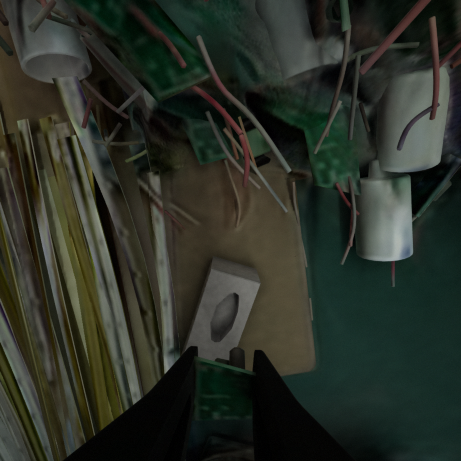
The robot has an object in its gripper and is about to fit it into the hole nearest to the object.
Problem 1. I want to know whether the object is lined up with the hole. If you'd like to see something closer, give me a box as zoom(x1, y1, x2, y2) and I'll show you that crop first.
zoom(130, 270, 320, 460)
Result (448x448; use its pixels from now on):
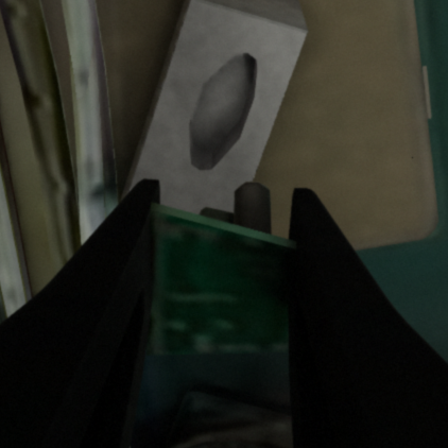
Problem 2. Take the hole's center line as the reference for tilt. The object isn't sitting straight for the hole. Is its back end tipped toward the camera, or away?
Away
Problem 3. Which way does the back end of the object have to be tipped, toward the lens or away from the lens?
Toward the lens
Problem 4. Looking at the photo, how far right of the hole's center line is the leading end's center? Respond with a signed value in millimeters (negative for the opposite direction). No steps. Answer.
0.6
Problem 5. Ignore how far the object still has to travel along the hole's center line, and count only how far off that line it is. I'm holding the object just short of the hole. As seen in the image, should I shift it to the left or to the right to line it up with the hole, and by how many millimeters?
To the left, 0.6 mm
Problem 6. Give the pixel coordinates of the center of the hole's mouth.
(221, 112)
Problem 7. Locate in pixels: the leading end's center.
(222, 229)
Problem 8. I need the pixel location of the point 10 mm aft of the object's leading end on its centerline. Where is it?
(223, 290)
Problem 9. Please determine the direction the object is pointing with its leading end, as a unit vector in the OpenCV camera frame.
[-0.03, -0.51, 0.86]
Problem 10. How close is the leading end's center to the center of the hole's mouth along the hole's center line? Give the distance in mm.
37.7 mm
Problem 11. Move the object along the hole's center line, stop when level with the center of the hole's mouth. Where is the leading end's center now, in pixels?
(223, 111)
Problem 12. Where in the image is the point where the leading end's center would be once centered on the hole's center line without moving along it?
(219, 231)
